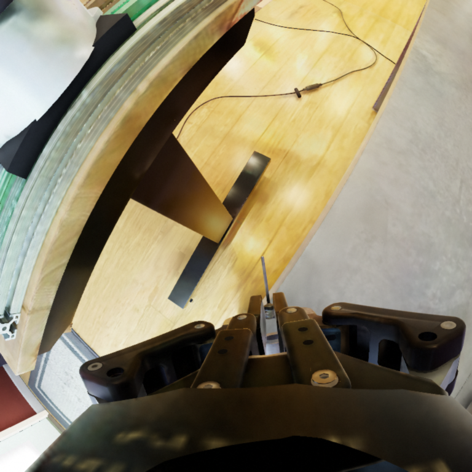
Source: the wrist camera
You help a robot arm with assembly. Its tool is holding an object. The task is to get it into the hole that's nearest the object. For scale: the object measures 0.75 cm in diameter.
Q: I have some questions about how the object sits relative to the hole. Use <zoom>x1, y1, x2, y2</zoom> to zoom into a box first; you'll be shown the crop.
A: <zoom>230, 260, 330, 360</zoom>
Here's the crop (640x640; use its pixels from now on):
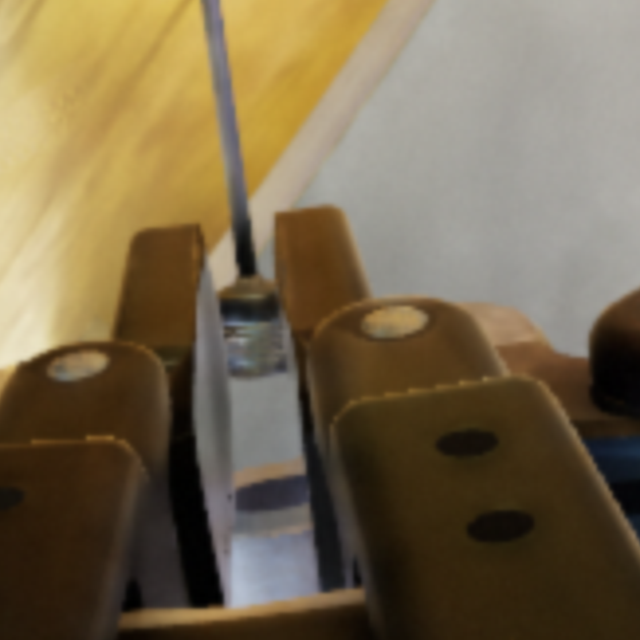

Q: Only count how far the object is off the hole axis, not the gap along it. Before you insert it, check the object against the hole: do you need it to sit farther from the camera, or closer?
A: Closer

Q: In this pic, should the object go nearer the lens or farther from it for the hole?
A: Nearer

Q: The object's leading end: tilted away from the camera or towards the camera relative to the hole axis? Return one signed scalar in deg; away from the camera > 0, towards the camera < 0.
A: 3

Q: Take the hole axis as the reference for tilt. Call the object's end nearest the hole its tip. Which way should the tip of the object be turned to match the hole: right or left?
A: Right

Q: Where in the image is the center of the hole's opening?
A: (278, 493)

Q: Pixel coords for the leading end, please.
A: (260, 369)

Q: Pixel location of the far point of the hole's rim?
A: (276, 477)

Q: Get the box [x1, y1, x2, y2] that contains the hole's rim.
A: [219, 475, 337, 512]

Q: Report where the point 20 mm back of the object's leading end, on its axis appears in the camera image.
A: (233, 167)

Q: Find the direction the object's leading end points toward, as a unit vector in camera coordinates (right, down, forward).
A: [0.14, 0.98, -0.11]
